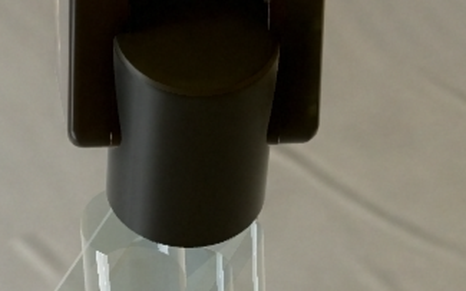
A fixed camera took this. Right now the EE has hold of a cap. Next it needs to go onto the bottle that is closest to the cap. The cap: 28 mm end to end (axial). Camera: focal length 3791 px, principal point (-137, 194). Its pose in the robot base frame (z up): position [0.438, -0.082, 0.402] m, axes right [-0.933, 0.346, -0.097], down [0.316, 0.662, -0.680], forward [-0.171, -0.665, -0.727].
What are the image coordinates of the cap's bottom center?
(185, 186)
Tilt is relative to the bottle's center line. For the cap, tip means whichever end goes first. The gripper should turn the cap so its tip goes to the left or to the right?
So the tip goes to the right.
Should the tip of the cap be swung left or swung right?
It should be swung right.
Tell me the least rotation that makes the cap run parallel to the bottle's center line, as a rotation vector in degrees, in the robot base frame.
[4, 3, 0]
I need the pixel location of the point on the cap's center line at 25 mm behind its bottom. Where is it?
(195, 44)
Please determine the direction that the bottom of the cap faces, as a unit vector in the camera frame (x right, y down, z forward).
[0.02, 0.65, 0.76]
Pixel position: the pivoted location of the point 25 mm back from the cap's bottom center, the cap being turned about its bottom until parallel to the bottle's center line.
(177, 38)
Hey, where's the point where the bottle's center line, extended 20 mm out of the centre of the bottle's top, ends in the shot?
(123, 106)
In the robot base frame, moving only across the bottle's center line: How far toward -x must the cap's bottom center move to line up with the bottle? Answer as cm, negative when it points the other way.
-0.59
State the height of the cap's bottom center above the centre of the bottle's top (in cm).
0.67 cm
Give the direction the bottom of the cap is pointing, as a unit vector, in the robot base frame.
[0.06, -0.07, -1.00]
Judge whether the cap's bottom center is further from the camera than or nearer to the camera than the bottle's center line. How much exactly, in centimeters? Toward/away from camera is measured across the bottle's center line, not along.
nearer, 0.11 cm
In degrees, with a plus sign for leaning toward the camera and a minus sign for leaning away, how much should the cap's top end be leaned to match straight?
-2°
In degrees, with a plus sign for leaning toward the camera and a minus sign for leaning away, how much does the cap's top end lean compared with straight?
+2°
